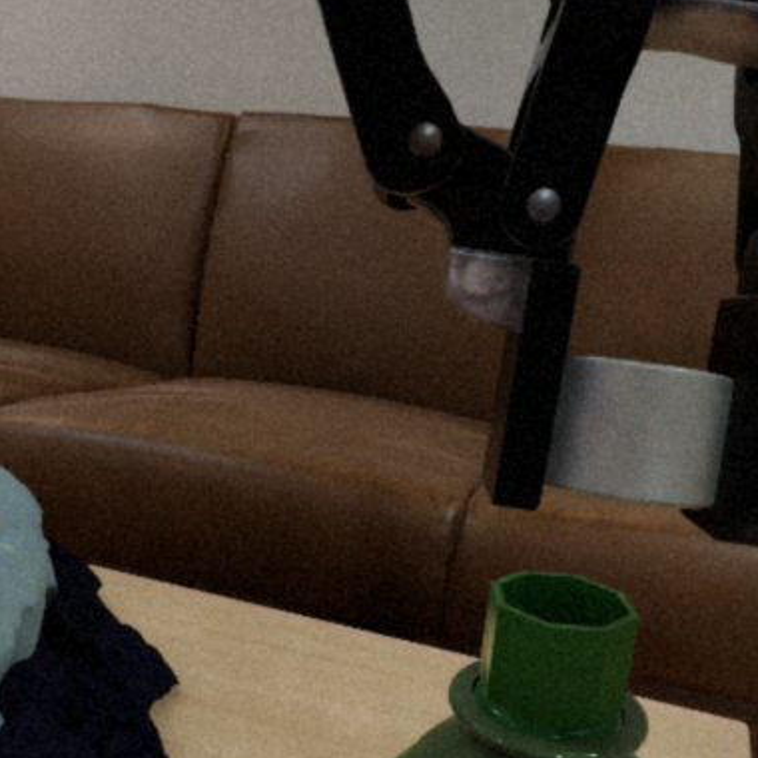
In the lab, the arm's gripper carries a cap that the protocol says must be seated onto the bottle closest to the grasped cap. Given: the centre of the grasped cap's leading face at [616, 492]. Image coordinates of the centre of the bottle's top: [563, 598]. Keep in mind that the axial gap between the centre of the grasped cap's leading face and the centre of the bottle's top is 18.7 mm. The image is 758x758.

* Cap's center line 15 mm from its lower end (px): [631, 400]
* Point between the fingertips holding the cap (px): [613, 513]
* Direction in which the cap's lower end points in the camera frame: [-0.14, 0.99, 0.07]
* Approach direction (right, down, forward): [-0.09, 0.96, 0.25]
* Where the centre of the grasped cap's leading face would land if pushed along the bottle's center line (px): [599, 598]
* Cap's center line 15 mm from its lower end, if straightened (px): [631, 402]
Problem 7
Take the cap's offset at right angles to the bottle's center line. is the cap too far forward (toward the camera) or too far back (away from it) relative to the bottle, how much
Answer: too far back, 3.2 mm
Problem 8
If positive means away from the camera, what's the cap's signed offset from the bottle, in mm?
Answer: +3.2 mm
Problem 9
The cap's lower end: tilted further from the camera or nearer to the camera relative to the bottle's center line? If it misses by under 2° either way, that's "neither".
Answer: Nearer
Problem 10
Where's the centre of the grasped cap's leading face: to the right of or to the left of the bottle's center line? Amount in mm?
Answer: 5.8 mm right
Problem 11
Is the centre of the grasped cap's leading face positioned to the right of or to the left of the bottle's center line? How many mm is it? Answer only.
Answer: 5.8 mm right
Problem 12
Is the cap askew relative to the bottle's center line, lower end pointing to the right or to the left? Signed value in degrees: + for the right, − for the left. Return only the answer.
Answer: 0
